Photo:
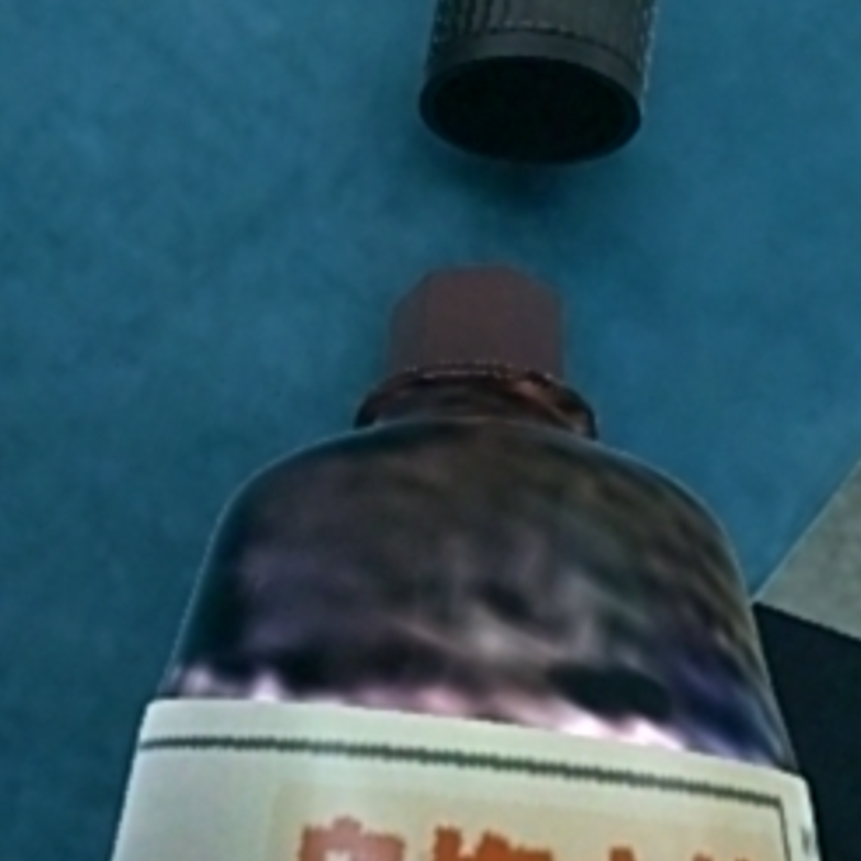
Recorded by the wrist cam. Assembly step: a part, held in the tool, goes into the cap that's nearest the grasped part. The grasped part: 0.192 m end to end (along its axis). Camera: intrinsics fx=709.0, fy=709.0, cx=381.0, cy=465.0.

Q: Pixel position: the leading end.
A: (478, 324)
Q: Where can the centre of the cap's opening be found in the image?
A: (526, 118)
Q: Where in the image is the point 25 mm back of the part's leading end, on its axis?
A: (472, 479)
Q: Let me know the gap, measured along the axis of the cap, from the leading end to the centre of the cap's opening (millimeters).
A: 29.1
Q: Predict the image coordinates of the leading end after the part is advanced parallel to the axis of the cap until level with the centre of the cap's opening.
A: (508, 123)
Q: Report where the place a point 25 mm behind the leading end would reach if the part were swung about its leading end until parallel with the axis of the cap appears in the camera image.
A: (451, 496)
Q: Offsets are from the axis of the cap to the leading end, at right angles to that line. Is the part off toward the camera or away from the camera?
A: away from the camera
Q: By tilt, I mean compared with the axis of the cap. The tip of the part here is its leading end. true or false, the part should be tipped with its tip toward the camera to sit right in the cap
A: true
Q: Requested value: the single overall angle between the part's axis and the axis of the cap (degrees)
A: 27
